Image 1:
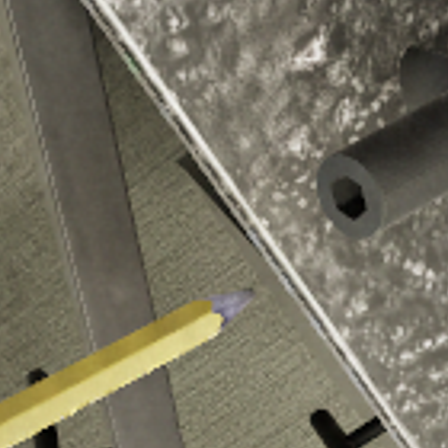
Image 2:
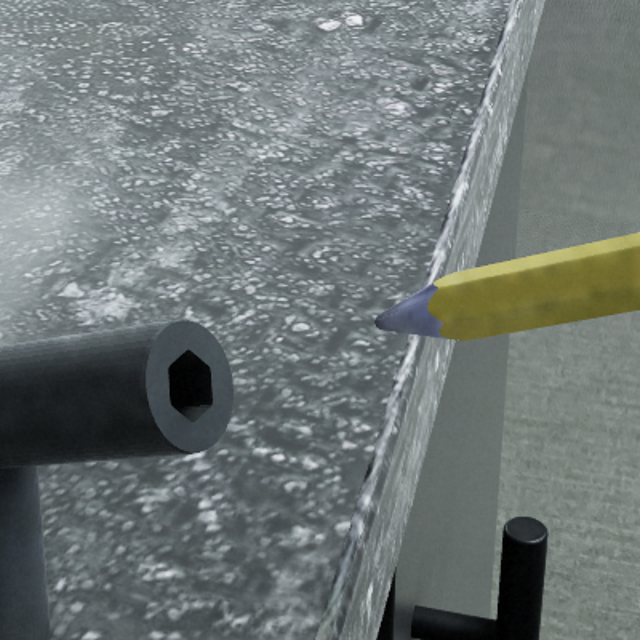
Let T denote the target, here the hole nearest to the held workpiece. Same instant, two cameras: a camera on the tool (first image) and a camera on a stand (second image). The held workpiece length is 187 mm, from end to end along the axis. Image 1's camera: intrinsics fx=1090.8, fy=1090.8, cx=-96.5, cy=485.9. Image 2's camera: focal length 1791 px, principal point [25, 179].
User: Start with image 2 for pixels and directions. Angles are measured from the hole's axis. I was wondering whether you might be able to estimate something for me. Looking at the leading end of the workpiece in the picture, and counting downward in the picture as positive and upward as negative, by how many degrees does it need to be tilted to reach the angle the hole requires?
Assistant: -3°

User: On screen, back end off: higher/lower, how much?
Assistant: Higher, 3°

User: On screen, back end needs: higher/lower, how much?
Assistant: Lower, 3°

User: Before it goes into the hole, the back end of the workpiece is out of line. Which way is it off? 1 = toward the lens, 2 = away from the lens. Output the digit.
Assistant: 1

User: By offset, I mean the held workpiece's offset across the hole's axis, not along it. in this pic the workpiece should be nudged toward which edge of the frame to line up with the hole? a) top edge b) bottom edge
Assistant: b

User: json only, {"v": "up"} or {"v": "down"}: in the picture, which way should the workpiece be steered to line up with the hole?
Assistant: {"v": "down"}

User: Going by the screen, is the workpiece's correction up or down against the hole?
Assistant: The correction is down on the screen.

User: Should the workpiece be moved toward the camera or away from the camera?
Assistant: toward the camera
